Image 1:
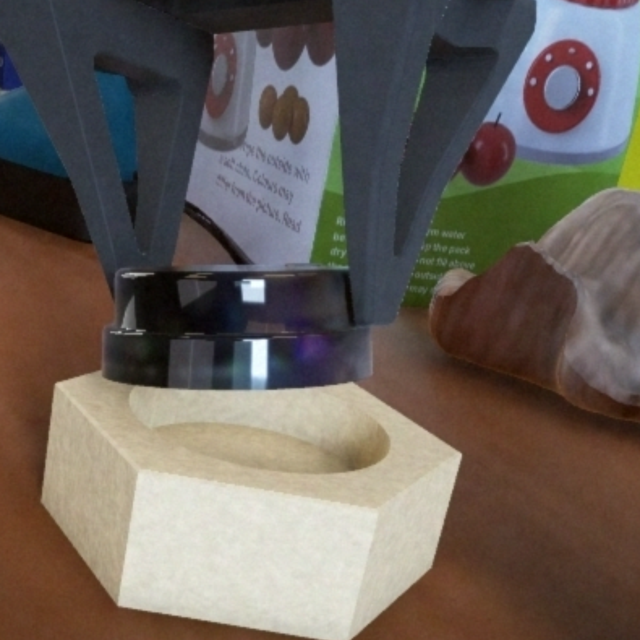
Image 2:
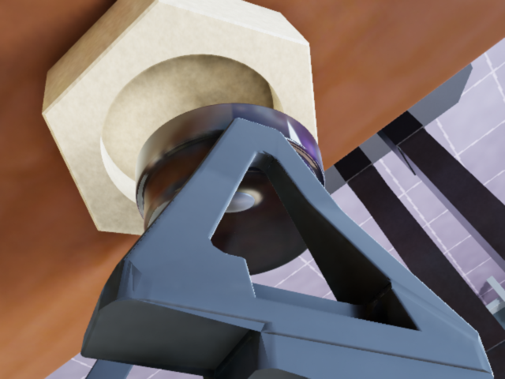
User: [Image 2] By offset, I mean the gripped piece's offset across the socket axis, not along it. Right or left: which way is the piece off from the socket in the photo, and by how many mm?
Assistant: Right, 7 mm
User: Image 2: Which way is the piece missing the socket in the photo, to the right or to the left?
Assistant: It's missing it to the right.
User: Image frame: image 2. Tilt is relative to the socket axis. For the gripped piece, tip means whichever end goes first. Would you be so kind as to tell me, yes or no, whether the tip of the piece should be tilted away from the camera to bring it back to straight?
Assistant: Yes
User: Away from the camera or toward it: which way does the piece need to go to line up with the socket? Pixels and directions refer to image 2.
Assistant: toward
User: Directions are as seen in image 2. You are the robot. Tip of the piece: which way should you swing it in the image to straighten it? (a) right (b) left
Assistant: b
